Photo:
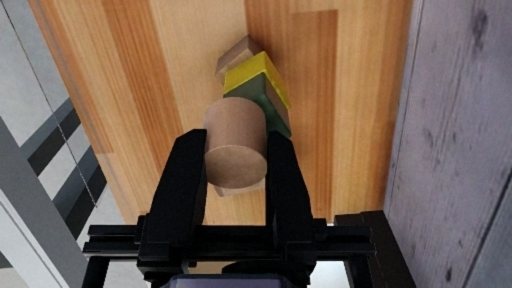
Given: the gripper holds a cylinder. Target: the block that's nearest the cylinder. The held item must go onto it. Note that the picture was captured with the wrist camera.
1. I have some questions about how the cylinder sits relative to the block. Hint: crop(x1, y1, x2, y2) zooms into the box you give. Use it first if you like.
crop(160, 30, 360, 230)
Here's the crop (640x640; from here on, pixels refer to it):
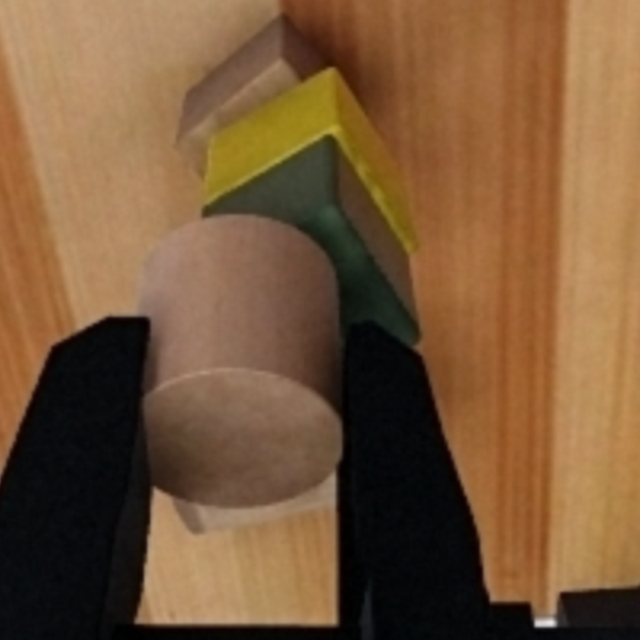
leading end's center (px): (238, 289)
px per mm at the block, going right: 6.6
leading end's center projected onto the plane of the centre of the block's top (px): (240, 273)
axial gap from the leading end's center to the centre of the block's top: 4.7 mm
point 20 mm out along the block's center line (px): (309, 395)
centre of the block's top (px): (307, 317)
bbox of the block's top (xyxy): [182, 205, 427, 416]
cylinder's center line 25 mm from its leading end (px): (235, 423)
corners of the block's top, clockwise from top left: (182, 288), (336, 205), (427, 345), (281, 416)

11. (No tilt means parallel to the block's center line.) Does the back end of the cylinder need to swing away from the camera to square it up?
No

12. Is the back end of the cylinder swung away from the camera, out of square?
Yes

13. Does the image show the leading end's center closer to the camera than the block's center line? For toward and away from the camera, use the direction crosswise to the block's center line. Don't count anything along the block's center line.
yes

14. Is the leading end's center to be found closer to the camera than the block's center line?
yes
